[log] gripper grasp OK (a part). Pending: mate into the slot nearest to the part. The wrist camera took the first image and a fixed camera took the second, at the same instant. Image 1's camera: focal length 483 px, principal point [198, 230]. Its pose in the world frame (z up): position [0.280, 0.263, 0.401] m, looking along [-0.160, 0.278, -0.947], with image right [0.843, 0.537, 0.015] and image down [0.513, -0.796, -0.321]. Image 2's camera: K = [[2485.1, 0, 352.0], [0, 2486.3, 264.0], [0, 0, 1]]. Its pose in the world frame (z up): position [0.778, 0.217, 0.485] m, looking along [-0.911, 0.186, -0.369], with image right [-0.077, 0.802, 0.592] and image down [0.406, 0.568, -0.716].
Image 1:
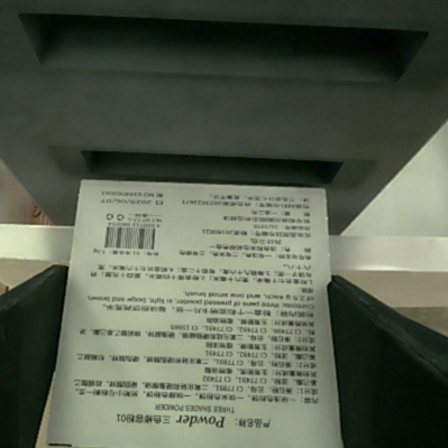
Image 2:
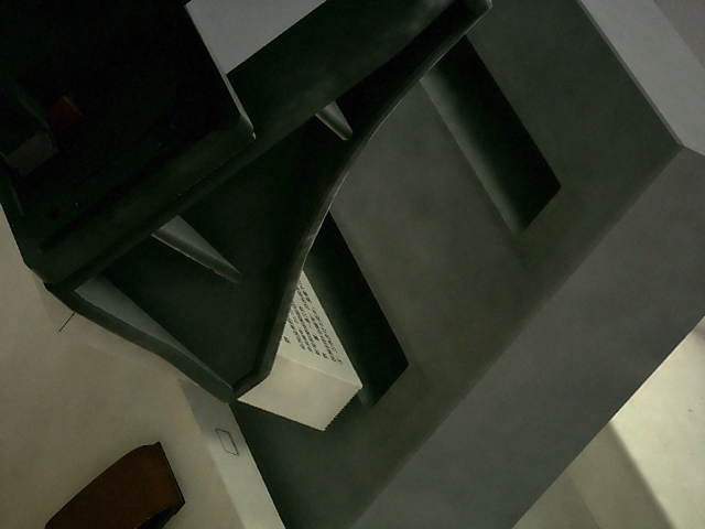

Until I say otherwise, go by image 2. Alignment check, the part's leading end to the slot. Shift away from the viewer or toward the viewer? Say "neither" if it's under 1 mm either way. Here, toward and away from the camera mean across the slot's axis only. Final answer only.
toward
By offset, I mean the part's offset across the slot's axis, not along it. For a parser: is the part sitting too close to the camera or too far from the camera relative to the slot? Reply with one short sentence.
It is too far from the camera.
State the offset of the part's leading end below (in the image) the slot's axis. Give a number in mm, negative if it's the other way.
8
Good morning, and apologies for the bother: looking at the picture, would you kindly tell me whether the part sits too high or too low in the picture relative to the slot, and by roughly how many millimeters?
Too low, by 8 mm
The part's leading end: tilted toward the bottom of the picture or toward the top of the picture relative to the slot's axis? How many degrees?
down, 1°
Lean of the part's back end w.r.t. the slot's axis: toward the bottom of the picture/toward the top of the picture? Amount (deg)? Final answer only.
up, 1°
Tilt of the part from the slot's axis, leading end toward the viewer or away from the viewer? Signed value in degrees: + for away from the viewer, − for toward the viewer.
1
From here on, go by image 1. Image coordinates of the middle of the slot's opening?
[211, 167]
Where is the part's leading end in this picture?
[202, 193]
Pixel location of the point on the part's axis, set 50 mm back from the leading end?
[197, 348]
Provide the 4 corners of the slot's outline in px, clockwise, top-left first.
[79, 149], [344, 161], [329, 184], [90, 173]
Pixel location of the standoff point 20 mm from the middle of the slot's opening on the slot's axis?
[208, 228]
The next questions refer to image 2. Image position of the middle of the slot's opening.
[331, 277]
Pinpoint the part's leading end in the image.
[288, 299]
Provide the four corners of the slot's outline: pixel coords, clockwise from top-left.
[297, 151], [410, 363], [367, 414], [259, 199]
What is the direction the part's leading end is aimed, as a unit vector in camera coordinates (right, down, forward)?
[0.71, 0.30, 0.63]
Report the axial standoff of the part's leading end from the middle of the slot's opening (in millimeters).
4 mm
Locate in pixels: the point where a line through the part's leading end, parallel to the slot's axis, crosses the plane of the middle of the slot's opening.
[301, 303]
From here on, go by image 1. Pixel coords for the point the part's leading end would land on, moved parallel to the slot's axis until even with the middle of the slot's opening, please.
[203, 181]
